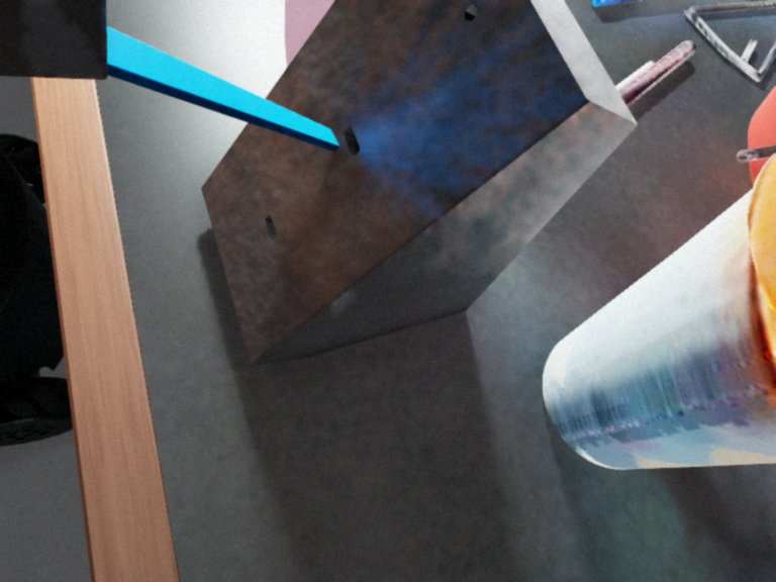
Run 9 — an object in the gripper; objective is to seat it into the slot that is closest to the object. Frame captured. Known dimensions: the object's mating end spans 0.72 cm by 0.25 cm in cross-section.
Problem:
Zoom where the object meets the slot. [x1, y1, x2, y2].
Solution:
[200, 60, 360, 220]
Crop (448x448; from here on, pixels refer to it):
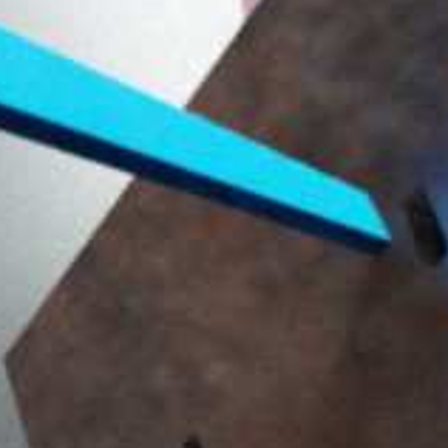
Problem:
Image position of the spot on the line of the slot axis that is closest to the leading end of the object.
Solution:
(398, 221)
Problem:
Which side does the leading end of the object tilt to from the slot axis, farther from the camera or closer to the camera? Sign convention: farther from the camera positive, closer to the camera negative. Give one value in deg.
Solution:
7
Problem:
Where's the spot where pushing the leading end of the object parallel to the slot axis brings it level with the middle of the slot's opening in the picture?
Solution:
(402, 233)
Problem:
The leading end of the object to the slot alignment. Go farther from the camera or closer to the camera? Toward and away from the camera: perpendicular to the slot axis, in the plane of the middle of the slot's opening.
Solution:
closer
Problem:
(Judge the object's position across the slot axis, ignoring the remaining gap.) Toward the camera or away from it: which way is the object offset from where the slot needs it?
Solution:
Away
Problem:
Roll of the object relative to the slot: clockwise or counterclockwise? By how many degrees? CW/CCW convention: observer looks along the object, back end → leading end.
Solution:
counterclockwise, 1 degree
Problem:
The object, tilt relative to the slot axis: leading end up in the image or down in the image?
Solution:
down
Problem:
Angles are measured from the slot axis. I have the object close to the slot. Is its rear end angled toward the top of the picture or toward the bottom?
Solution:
Top
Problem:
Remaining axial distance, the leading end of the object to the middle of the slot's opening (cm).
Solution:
0.3 cm
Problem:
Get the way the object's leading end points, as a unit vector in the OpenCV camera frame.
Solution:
[0.59, 0.05, 0.81]
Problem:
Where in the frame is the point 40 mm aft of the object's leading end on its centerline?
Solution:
(16, 84)
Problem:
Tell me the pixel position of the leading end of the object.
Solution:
(375, 227)
